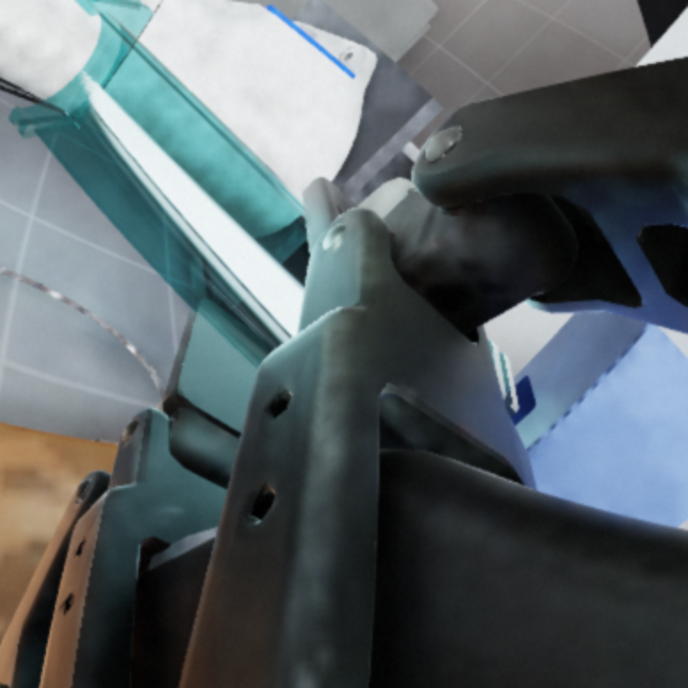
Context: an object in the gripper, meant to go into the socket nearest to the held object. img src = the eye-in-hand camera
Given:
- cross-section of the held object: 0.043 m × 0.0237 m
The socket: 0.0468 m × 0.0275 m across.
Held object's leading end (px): (444, 427)
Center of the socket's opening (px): (464, 449)
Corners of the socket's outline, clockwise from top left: (410, 477), (527, 373), (536, 406), (390, 525)
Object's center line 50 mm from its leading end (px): (302, 294)
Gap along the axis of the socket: 8.8 mm
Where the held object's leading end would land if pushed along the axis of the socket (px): (467, 449)
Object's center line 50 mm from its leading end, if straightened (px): (307, 293)
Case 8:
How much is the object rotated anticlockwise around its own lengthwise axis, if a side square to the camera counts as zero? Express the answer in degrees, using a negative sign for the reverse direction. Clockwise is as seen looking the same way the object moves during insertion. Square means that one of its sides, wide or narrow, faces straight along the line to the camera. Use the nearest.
-28
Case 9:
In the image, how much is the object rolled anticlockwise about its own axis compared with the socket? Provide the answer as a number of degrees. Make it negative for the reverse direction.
-9
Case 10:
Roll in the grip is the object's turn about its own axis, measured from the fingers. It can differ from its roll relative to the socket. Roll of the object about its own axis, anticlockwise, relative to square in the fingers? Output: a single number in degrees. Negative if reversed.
-9
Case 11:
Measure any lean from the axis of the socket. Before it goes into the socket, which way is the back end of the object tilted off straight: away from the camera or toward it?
The back end is tilted 17° toward the camera.
